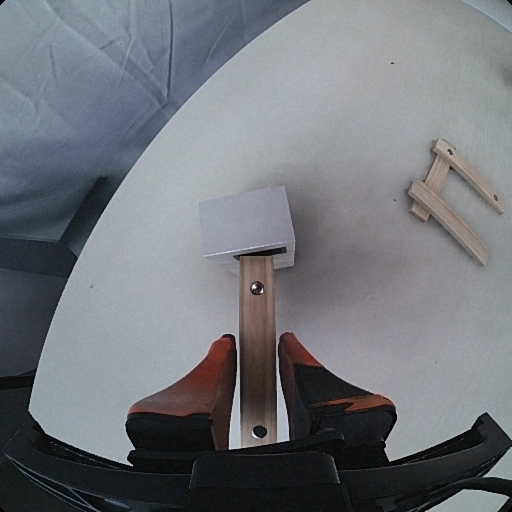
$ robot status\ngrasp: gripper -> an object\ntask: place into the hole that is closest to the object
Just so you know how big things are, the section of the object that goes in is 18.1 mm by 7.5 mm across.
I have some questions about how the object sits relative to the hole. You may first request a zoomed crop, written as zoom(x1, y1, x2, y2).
zoom(150, 240, 320, 410)
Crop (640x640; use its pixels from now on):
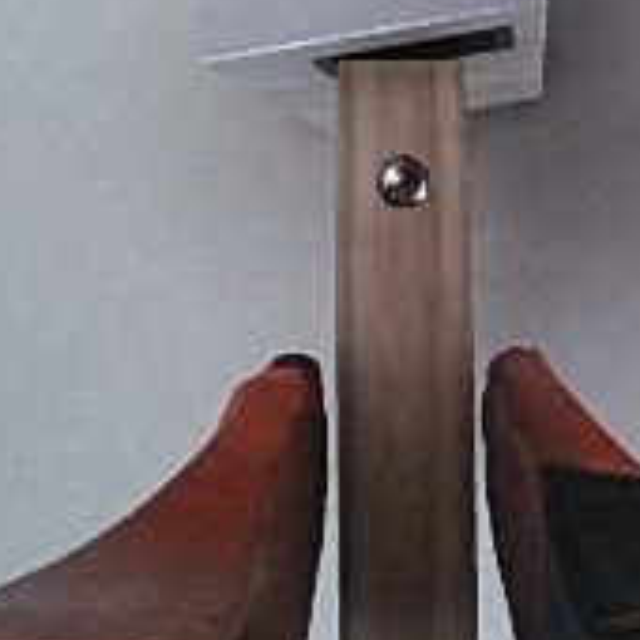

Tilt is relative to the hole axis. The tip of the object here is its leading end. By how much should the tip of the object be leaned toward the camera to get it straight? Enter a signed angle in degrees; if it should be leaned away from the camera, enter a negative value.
9°

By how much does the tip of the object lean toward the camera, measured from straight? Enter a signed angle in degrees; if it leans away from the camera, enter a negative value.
-9°

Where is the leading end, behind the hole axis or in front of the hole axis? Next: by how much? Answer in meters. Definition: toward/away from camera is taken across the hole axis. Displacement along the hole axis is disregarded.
Can't tell exactly from this view: probably between 0.0040 m in front and 0.0080 m behind. I'd look again from closer, or from another side.

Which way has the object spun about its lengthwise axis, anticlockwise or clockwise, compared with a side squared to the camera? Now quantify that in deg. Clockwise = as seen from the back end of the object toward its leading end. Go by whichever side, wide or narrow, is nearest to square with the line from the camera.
Clockwise, 3°

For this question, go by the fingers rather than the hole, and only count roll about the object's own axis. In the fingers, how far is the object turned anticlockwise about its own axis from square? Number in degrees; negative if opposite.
-2

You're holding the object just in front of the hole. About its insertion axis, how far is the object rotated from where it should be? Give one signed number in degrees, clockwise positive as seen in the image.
+11°
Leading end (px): (399, 68)
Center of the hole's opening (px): (416, 53)
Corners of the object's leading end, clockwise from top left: (337, 58), (463, 58), (458, 76), (338, 76)
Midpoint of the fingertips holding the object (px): (405, 411)
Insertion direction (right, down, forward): [-0.14, -0.97, 0.21]
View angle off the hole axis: 78°
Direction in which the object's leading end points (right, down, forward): [-0.01, -0.93, 0.36]
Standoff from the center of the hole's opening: 0.0018 m
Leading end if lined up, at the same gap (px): (418, 65)
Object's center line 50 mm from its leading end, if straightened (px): (449, 408)
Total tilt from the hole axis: 12°
